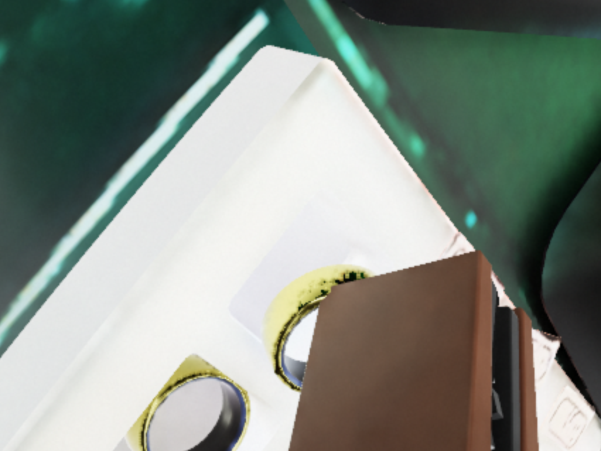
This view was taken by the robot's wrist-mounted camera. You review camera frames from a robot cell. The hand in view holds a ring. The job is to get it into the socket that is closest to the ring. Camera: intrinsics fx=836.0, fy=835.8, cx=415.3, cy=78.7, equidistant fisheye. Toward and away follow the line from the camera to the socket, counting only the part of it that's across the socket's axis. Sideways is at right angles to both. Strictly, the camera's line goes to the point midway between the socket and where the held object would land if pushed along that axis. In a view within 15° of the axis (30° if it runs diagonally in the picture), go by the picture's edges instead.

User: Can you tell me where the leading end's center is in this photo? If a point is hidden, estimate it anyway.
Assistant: (326, 318)

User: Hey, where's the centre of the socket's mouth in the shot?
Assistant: (317, 288)

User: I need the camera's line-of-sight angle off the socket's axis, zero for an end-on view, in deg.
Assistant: 44°

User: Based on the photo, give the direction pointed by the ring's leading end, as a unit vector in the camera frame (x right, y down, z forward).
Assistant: [-0.43, -0.40, 0.81]

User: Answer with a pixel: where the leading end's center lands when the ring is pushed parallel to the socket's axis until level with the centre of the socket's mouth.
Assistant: (297, 301)

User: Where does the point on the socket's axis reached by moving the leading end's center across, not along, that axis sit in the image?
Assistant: (346, 304)

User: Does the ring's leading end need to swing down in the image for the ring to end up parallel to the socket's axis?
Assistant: yes

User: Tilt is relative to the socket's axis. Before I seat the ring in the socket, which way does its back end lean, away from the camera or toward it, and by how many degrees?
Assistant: Toward the camera, by 5 degrees.

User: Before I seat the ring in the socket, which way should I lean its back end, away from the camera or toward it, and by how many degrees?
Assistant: Away from the camera, by 5 degrees.

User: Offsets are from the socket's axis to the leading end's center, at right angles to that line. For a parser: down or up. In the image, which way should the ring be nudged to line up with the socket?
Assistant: up

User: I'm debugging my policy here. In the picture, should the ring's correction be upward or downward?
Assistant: Upward

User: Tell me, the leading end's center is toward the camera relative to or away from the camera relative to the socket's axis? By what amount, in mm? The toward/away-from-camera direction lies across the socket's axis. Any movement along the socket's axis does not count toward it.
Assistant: toward, 2.7 mm
